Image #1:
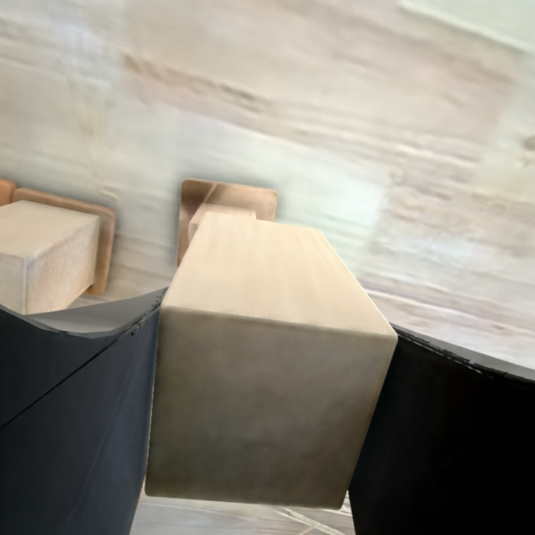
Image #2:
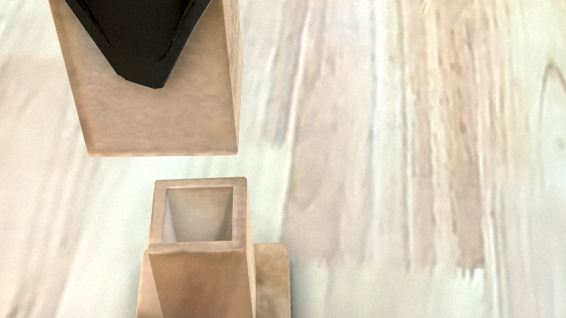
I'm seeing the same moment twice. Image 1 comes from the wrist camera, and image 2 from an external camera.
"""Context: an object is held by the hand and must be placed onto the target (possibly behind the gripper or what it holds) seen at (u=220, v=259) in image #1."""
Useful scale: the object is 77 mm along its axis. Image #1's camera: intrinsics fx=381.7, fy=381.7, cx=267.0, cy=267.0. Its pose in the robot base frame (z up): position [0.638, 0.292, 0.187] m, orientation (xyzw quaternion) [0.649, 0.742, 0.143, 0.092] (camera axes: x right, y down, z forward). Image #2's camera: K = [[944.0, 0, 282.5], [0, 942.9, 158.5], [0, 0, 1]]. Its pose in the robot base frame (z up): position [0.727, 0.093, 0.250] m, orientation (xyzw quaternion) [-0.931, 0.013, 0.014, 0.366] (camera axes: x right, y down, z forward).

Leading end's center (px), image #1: (254,275)
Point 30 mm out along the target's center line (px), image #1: (214,282)
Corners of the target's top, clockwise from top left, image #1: (188,221), (258,230), (249,293), (183,286)
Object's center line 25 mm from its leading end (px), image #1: (256,303)
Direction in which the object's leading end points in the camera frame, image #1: [-0.05, -0.34, 0.94]
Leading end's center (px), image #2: (169,106)
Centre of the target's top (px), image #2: (198,213)
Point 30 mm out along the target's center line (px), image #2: (188,149)
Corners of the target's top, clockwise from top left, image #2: (153,178), (247,175), (246,251), (145,254)
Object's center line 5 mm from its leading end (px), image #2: (167,94)
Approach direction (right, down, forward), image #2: [0.04, 0.68, 0.73]
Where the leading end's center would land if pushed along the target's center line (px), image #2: (182,179)
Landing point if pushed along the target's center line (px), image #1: (253,250)

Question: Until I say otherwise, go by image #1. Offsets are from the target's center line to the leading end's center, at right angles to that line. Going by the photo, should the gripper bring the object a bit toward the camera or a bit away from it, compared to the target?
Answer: A bit away from the camera, 5.7 mm.

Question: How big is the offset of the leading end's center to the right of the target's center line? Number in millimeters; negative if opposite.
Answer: 14.9

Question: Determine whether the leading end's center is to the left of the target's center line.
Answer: No

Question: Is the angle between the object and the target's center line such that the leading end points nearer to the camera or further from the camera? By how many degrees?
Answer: 0°

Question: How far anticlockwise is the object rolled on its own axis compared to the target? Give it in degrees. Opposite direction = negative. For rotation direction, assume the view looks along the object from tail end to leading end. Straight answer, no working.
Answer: -1
